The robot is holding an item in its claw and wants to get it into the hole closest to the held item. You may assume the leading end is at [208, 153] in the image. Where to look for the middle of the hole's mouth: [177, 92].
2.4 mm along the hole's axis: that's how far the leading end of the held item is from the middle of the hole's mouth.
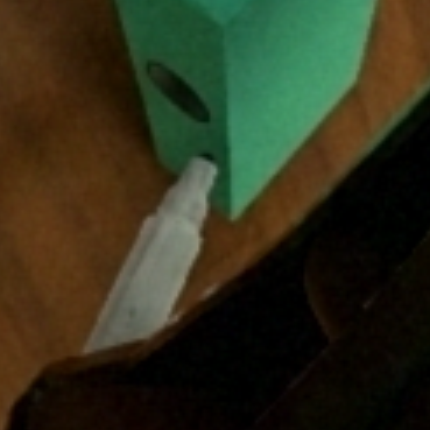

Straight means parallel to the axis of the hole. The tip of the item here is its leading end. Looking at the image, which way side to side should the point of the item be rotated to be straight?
Right
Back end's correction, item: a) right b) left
b
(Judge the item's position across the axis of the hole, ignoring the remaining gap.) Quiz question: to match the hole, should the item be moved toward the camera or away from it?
Toward it
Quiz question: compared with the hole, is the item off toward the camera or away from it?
Away from it
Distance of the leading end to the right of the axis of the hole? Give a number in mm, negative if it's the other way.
10.7
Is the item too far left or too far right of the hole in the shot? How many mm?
Right, 10.7 mm
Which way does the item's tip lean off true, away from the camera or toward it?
Away
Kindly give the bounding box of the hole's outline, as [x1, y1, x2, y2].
[149, 64, 206, 119]
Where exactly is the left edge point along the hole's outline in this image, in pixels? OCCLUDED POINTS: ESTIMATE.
[149, 66]
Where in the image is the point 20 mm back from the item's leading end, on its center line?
[161, 256]
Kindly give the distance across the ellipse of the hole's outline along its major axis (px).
76 px
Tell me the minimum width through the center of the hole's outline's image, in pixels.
22 px
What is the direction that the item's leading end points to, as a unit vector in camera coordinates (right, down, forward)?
[0.43, -0.85, 0.29]
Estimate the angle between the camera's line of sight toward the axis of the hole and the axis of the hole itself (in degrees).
73 degrees
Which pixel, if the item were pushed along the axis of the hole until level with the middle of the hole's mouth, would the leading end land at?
[218, 143]
